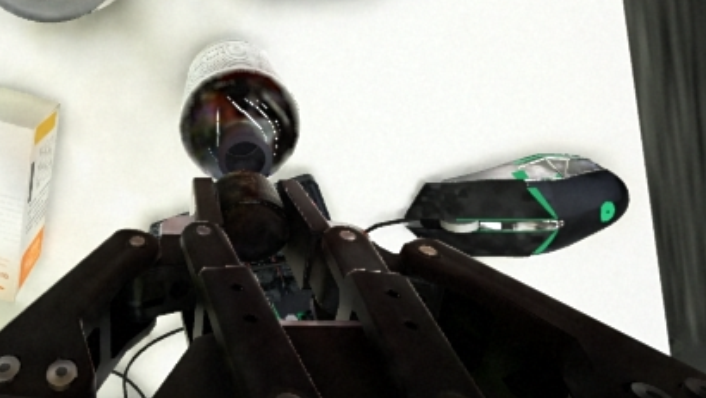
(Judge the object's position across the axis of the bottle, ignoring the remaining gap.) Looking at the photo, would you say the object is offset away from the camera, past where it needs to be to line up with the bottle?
Yes
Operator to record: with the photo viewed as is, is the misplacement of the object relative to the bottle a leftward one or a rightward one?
Leftward
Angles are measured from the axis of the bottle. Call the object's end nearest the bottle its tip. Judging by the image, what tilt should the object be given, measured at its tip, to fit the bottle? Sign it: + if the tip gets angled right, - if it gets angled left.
5.4°
